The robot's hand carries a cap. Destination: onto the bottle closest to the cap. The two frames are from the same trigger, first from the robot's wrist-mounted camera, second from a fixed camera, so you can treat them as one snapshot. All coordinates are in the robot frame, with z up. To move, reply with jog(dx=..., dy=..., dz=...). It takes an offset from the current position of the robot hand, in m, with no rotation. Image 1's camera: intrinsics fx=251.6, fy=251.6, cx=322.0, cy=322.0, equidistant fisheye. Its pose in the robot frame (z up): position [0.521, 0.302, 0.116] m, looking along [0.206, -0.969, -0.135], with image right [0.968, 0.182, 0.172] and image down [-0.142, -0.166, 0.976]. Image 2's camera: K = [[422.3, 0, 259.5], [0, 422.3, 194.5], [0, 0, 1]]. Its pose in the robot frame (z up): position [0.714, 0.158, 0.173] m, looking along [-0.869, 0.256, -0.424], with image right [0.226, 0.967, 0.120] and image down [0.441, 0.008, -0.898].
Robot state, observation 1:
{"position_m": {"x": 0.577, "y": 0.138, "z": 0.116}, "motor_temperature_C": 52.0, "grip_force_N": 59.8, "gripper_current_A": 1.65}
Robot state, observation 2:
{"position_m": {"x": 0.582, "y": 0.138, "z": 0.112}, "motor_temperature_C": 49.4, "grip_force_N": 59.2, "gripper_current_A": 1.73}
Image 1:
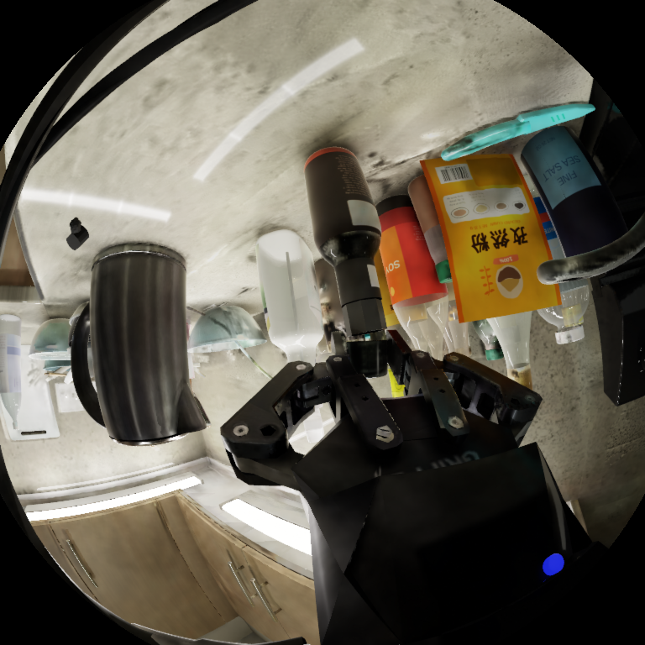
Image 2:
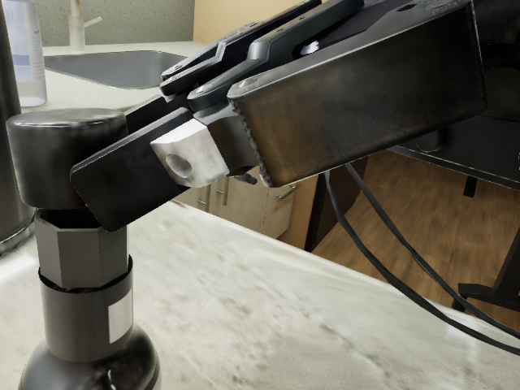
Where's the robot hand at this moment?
{"x": 0.582, "y": 0.138, "z": 0.112}

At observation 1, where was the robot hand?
{"x": 0.577, "y": 0.138, "z": 0.116}
